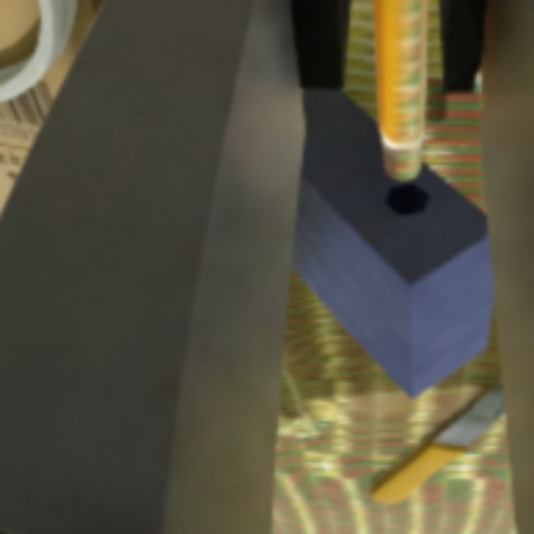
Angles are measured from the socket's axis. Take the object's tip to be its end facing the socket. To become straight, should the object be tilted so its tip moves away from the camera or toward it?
It should be tilted so its tip moves toward the camera.
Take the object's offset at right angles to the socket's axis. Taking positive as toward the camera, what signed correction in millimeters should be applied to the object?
-2.1 mm
